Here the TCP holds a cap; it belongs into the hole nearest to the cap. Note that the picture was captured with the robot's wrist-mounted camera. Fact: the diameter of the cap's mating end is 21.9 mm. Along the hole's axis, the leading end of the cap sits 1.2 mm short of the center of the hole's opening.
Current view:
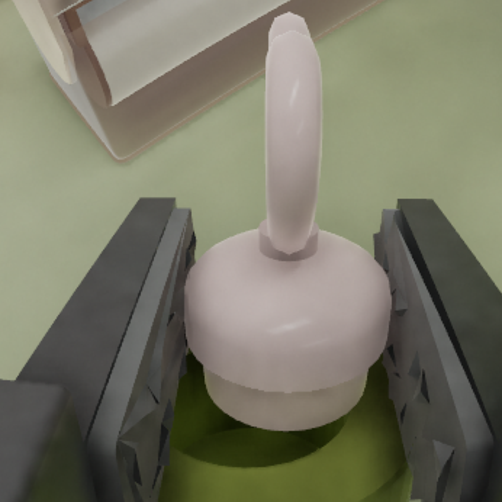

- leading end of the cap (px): [285, 374]
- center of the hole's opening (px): [248, 396]
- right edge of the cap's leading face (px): [365, 373]
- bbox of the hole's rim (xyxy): [147, 341, 350, 468]
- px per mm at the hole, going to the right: 8.9
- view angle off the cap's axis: 50.0°
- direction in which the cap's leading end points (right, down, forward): [0.01, 0.92, 0.39]
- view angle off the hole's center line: 51.6°
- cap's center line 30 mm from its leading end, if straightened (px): [287, 115]
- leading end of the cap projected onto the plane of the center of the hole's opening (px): [285, 382]

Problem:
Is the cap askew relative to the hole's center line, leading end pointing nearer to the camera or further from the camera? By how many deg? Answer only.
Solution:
further, 3.8°

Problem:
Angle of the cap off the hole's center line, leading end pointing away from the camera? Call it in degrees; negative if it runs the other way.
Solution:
3.8

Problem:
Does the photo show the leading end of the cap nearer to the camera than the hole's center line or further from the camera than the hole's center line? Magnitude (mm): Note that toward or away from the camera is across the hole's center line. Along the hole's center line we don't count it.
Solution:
further, 3 mm

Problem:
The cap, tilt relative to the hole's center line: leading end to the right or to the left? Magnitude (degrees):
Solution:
left, 0.3°
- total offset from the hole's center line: 5 mm
